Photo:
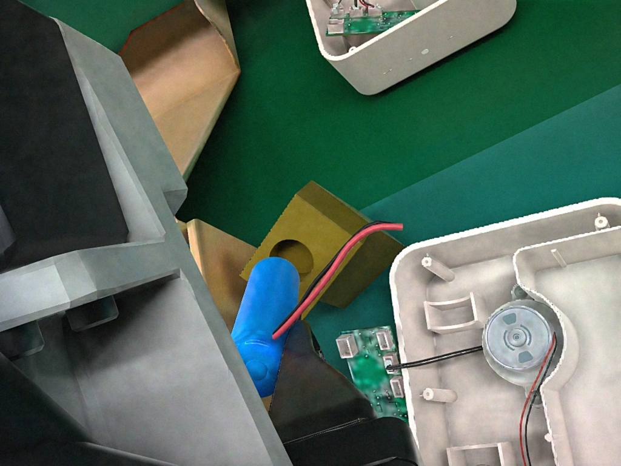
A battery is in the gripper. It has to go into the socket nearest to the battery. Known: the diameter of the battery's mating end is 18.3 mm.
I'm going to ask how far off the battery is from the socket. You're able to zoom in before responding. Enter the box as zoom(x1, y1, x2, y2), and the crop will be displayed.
zoom(120, 170, 370, 420)
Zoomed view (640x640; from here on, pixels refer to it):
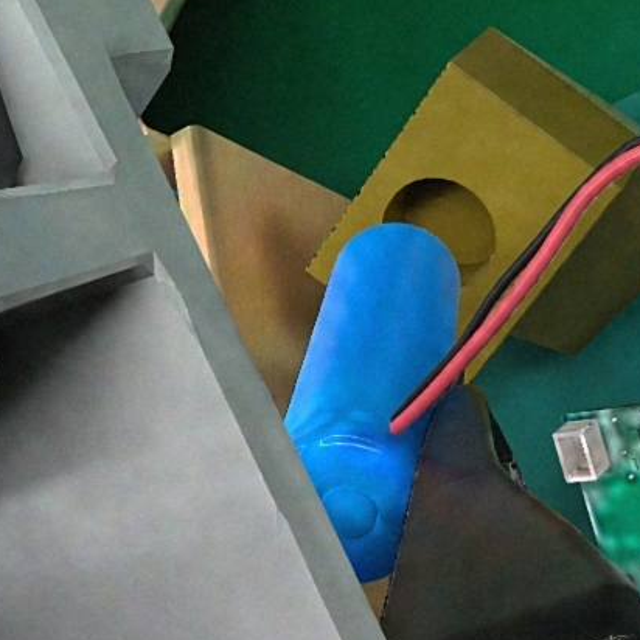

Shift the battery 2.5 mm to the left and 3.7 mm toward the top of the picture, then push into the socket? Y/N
No. That move goes the wrong way. Swing the battery's tail end 14° to the left, pivoting on its leading end. Move the battery 2.5 mm to the left and 3.7 mm toward the bottom of the picture. Then guide it straight in.

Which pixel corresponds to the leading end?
(396, 280)

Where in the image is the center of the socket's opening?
(438, 234)

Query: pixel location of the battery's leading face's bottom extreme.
(397, 339)

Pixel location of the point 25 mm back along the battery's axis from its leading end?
(381, 353)

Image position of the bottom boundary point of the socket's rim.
(439, 289)

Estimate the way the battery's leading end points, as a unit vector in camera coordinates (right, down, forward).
[0.02, -0.30, 0.95]

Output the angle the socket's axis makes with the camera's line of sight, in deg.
27

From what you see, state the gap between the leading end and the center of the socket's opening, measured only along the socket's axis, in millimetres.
28.8

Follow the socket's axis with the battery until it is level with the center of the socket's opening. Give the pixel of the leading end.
(453, 213)

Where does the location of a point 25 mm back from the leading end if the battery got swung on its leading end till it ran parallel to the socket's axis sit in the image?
(335, 352)
